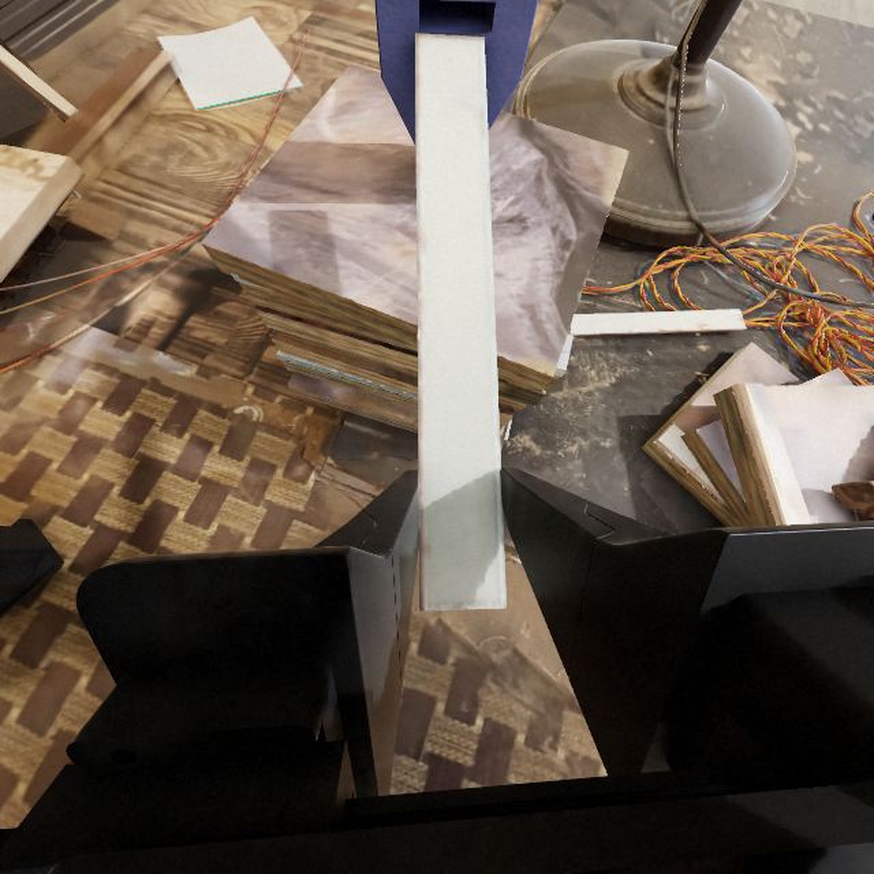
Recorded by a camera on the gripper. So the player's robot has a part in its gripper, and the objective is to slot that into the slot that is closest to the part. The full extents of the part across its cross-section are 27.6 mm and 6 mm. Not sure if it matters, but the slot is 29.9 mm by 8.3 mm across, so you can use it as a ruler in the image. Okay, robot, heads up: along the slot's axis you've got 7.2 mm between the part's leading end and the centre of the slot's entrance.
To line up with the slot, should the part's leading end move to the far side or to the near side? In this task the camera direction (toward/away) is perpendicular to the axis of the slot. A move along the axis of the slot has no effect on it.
near side
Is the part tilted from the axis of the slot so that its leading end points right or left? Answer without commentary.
right
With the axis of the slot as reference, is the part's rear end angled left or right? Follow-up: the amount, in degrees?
left, 7°
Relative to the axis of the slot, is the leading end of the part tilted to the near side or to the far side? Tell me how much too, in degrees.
near side, 9°
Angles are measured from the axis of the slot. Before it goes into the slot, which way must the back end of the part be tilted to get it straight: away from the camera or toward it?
The back end must be tilted 9° toward the camera.
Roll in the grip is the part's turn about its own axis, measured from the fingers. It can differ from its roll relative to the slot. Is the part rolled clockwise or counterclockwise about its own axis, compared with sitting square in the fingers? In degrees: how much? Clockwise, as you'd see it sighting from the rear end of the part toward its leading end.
0°
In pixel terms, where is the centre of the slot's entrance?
[456, 17]
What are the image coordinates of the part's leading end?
[449, 44]
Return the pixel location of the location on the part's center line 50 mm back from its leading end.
[451, 153]
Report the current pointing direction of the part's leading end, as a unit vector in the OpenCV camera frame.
[-0.02, -0.99, 0.12]
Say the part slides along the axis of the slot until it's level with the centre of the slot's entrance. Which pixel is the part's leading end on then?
[447, 34]
